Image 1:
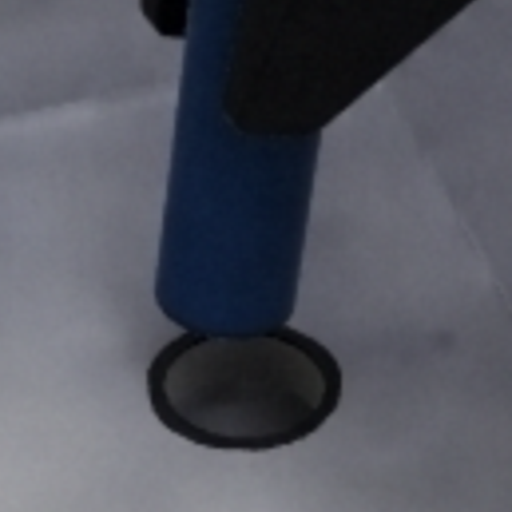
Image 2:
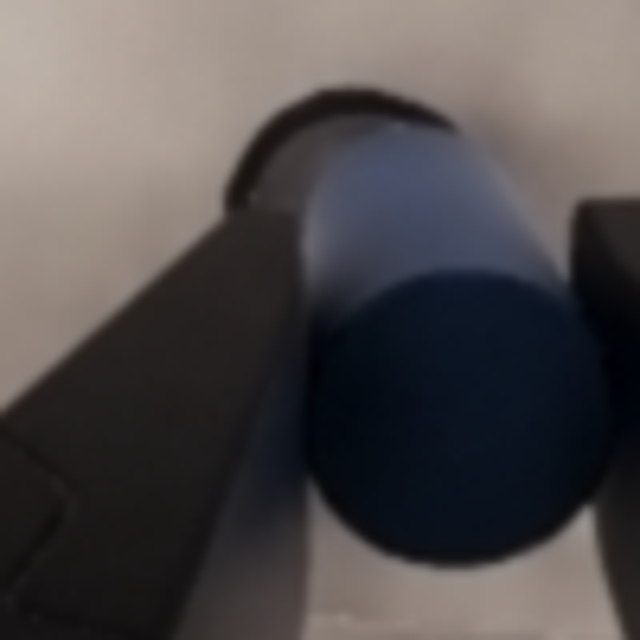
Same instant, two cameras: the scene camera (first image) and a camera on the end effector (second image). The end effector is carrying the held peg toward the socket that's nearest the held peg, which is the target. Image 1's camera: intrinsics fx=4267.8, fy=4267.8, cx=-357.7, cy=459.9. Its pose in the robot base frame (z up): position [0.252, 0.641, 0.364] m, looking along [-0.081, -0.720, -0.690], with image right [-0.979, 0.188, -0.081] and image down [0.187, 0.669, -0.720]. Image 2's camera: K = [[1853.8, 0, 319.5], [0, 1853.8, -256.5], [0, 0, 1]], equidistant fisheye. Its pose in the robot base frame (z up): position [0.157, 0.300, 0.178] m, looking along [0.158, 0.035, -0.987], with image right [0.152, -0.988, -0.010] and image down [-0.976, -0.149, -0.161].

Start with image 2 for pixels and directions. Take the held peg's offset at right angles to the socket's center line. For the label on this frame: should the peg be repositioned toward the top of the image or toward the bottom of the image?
Bottom

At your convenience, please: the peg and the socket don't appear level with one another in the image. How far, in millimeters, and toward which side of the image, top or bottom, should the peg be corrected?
Toward the bottom, 0.8 mm

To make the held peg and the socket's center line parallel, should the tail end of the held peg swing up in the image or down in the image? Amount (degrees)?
Up, 6 degrees

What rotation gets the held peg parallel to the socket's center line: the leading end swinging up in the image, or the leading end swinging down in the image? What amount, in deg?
Down, 6 degrees

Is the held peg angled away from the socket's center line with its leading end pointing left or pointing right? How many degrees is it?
Left, 1 degree

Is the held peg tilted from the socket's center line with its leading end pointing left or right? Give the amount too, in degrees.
Left, 1 degree
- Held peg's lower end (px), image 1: (224, 298)
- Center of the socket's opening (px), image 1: (244, 383)
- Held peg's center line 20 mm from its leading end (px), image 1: (243, 156)
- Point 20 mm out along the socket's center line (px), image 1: (247, 251)
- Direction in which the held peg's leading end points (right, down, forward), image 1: [-0.02, 0.75, 0.66]
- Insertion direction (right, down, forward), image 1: [0.08, 0.72, 0.69]
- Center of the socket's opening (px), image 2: (359, 225)
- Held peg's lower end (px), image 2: (412, 227)
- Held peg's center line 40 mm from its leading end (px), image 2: (449, 377)
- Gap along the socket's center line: 10.2 mm
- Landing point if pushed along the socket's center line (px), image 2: (407, 215)
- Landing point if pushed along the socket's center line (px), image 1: (223, 364)
